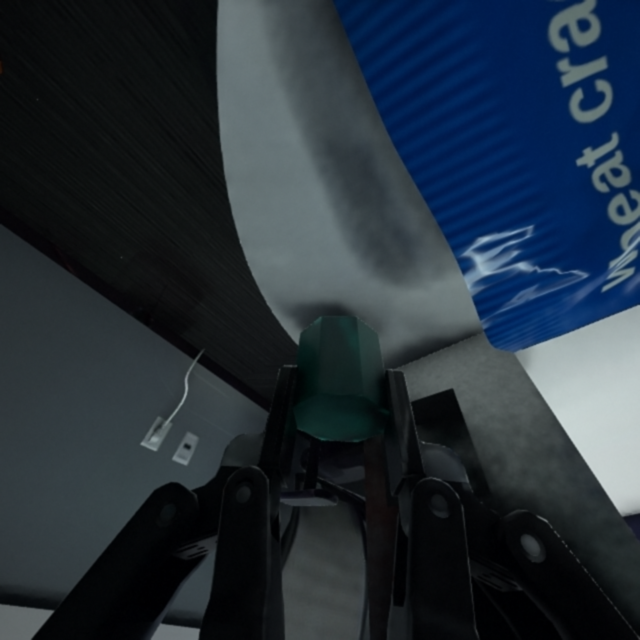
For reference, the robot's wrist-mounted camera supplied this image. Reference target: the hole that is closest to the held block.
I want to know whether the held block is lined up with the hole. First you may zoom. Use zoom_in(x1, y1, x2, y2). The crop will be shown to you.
zoom_in(250, 320, 570, 640)
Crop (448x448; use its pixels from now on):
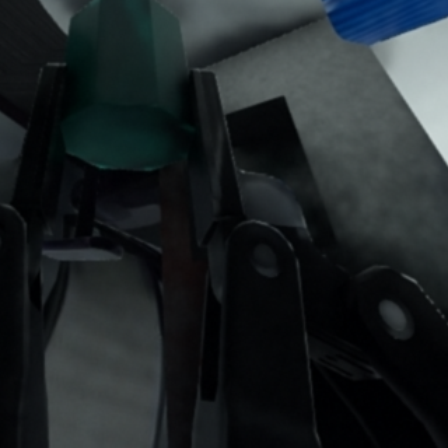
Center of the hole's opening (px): (240, 174)
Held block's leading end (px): (163, 104)
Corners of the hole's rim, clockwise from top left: (180, 129), (284, 94), (338, 246), (191, 264)
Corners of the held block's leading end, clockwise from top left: (140, 67), (178, 45), (195, 155), (146, 173)
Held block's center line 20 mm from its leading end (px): (121, 79)
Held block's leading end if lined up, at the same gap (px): (199, 138)
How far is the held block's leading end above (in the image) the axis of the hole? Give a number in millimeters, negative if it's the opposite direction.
1
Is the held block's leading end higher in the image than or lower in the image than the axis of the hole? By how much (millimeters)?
1 mm higher
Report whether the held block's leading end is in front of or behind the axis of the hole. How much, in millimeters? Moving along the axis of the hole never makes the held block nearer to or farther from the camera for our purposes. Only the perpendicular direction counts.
19 mm behind
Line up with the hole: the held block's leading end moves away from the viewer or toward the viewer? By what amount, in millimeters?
19 mm toward
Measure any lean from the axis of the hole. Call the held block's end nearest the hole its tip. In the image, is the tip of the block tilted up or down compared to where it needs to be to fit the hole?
up
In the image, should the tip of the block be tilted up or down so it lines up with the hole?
down
